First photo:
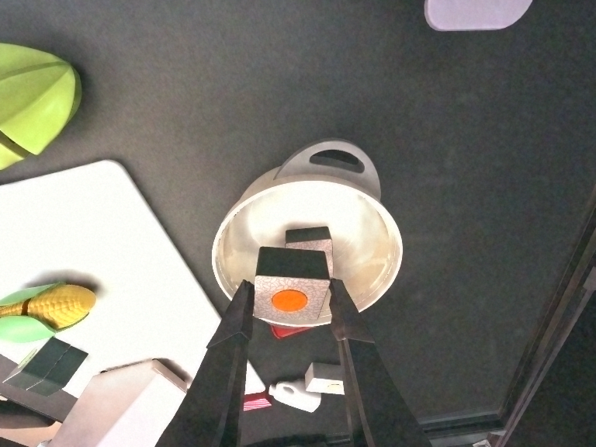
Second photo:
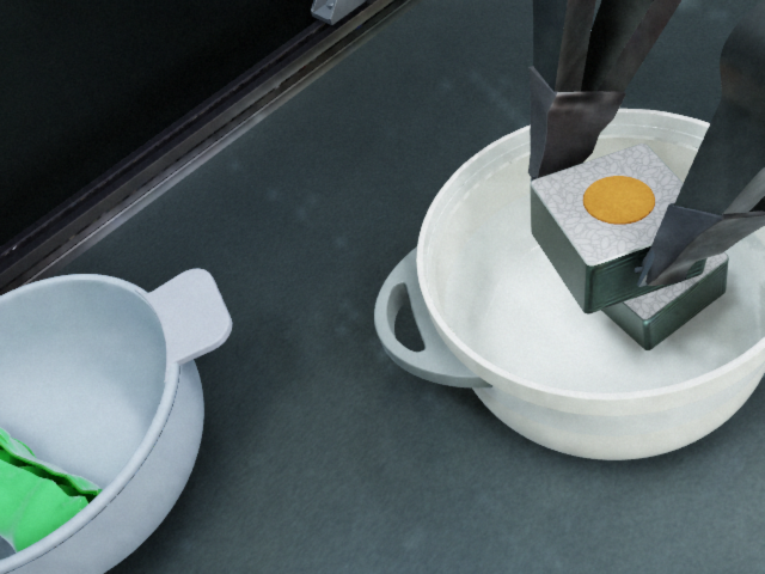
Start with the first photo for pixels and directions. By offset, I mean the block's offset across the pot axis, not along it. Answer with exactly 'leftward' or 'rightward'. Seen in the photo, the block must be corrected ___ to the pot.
rightward
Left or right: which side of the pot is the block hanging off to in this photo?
left
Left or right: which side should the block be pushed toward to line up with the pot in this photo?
right
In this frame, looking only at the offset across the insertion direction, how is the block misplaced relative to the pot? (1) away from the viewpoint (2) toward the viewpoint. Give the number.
2
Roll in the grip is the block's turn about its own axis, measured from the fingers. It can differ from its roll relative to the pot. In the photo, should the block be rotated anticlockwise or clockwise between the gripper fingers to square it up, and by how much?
It should be rotated 8° anticlockwise between the fingers.
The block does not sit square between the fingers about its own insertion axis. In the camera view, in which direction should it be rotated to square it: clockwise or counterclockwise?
Counterclockwise
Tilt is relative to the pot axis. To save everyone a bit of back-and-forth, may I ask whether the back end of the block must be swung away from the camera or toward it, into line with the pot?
Toward
